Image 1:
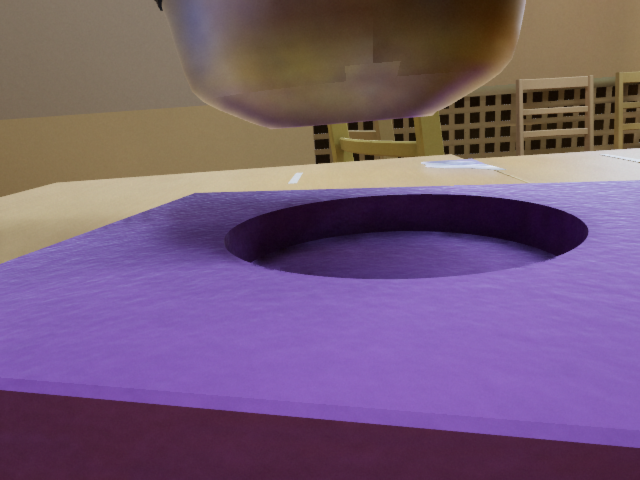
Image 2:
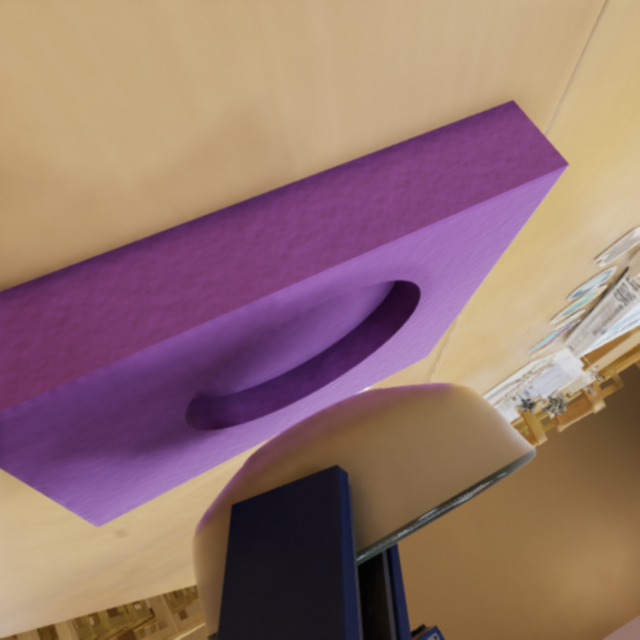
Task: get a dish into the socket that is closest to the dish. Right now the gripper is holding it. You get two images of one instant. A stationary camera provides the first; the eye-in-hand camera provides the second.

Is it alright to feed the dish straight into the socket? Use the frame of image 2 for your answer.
No. Shift the dish 8.3 mm right and 21.4 mm farther from the camera. Then guide it straight in.
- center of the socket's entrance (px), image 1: (395, 223)
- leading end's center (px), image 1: (350, 122)
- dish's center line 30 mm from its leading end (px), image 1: (341, 7)
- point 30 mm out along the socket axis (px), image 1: (391, 100)
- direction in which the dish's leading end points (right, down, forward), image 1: [0.09, 0.96, 0.25]
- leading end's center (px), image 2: (316, 430)
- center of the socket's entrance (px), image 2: (308, 360)
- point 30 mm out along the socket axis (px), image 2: (355, 441)
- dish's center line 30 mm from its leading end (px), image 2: (370, 531)
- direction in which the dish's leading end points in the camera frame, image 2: [-0.47, -0.82, 0.33]
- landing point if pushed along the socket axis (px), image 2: (274, 356)
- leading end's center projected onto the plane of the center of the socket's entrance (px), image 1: (355, 209)
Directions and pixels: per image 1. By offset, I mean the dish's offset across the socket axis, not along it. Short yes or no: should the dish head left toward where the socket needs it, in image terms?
No
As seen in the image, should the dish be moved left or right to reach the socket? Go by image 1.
Right
